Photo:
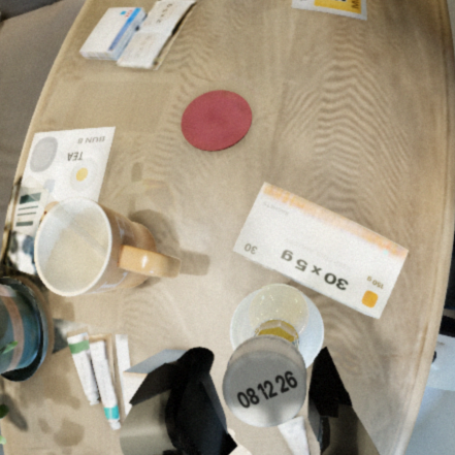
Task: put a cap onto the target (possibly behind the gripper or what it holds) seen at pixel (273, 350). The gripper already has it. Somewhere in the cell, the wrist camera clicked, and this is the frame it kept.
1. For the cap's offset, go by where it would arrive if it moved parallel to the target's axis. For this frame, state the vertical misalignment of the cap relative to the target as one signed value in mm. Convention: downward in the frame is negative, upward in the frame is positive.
-3 mm
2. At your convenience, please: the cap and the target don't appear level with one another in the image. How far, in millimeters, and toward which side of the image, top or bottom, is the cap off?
Toward the bottom, 3 mm
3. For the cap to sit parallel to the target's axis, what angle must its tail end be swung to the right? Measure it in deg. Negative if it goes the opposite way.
0.6
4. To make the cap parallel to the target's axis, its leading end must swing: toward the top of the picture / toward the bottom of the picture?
Down
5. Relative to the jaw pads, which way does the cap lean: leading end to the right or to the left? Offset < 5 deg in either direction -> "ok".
ok
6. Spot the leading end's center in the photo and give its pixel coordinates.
(267, 371)
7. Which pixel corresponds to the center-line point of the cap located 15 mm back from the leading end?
(264, 385)
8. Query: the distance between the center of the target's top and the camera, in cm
16.5 cm
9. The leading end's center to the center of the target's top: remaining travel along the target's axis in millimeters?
Can't tell exactly from nearly end-on: roughly 22 to 40 mm. A look from the side would help.
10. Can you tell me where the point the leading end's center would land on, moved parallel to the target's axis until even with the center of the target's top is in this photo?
(269, 355)
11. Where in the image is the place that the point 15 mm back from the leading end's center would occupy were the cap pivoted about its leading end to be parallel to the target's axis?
(265, 382)
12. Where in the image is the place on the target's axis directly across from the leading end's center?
(272, 365)
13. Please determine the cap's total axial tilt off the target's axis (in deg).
4.0
